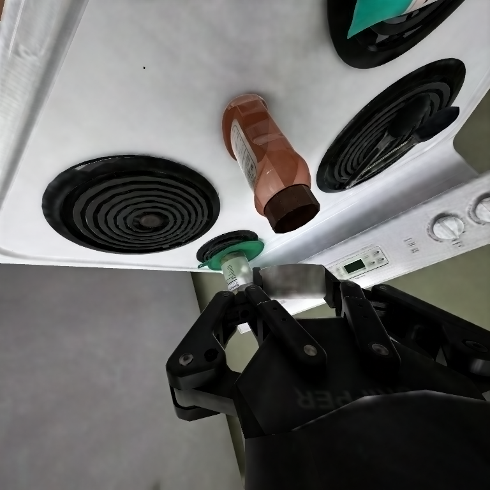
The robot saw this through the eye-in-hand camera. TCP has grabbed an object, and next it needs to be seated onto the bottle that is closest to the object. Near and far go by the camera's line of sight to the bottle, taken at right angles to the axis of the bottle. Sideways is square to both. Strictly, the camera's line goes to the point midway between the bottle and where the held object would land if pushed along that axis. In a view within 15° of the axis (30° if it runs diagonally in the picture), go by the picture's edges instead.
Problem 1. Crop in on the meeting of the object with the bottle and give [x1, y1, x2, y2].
[160, 180, 340, 360]
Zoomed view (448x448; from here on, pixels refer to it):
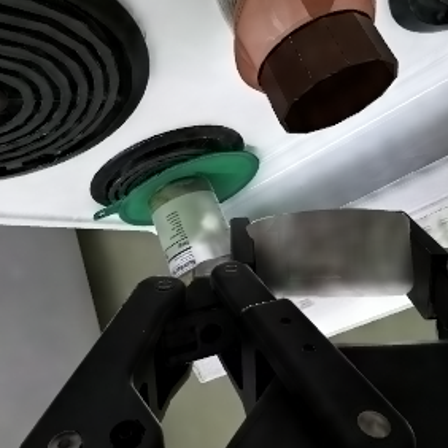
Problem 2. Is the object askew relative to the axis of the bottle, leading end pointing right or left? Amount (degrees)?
19 degrees right
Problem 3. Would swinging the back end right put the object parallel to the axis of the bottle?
Yes
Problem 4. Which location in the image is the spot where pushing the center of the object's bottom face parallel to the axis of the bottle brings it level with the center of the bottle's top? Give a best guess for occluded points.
(277, 126)
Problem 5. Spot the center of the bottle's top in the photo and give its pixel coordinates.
(339, 99)
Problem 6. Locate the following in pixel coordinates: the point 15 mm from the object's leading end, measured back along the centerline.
(328, 268)
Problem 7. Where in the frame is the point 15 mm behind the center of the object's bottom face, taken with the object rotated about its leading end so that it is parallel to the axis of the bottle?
(343, 265)
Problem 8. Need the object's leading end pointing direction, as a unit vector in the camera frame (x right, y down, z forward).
[-0.02, -0.95, 0.31]
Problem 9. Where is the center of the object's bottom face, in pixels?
(323, 224)
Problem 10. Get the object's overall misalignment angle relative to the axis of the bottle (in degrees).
19
